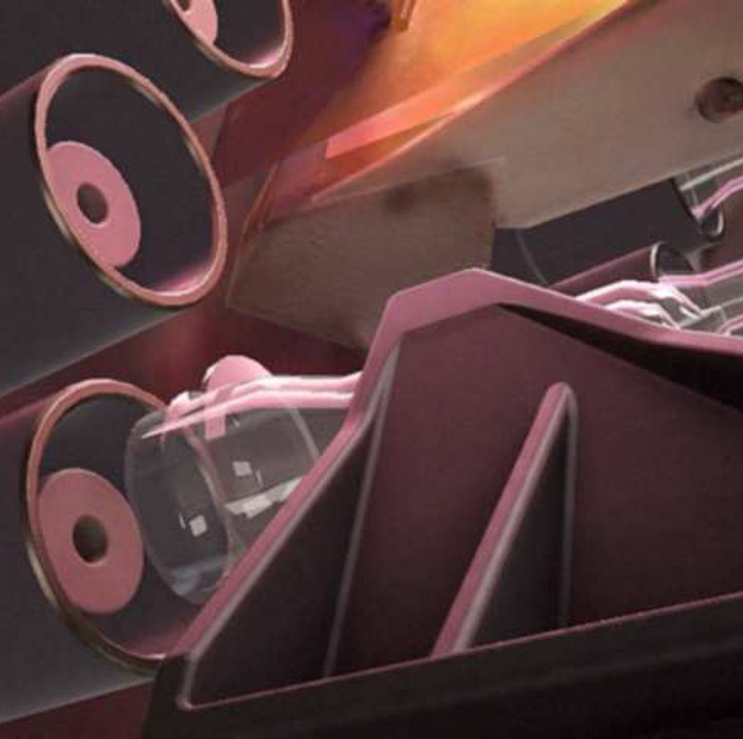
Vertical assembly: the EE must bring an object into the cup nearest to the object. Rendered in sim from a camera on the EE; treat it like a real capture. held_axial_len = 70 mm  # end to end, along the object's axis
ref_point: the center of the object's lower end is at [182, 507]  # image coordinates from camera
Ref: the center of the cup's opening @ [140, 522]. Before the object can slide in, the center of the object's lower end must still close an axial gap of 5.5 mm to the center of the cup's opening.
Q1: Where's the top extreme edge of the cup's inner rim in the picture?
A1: [96, 396]
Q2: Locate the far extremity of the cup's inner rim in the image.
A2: [217, 494]
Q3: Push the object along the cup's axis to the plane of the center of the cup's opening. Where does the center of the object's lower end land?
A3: [150, 519]
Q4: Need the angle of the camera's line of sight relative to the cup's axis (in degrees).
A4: 49
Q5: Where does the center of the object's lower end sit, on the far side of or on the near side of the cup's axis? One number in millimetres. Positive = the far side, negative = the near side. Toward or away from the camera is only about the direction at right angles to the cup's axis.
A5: +2
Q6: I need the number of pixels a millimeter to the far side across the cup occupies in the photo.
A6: 5.2
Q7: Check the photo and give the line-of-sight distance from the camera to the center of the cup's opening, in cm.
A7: 18.1 cm
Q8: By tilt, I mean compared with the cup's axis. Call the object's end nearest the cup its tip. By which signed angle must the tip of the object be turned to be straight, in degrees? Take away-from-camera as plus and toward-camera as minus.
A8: +10°
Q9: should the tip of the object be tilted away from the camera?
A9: yes
